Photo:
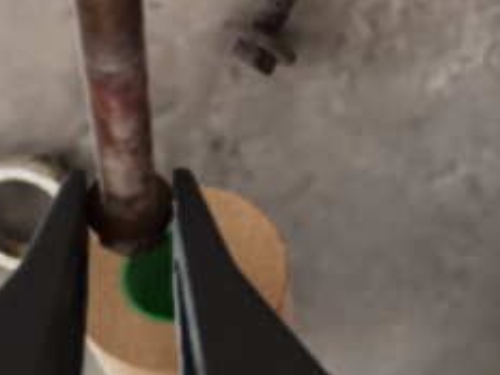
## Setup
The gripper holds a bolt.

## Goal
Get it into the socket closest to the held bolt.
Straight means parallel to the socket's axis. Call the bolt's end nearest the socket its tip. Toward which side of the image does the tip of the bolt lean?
Left
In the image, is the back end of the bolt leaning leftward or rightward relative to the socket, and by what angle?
Rightward, 7.3°
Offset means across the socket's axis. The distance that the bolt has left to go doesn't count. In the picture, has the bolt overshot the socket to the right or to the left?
It has overshot to the left.
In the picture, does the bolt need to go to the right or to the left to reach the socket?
It needs to go to the right.
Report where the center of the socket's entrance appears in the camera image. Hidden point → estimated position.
[176, 272]
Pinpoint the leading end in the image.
[132, 230]
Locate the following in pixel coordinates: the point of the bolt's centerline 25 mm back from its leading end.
[124, 154]
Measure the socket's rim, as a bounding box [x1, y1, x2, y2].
[125, 229, 228, 318]
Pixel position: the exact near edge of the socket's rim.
[191, 315]
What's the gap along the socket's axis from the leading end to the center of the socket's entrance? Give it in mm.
20.6 mm
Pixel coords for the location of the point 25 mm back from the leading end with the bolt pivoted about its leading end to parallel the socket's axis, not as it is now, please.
[106, 157]
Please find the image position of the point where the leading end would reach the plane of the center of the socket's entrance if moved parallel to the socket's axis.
[150, 279]
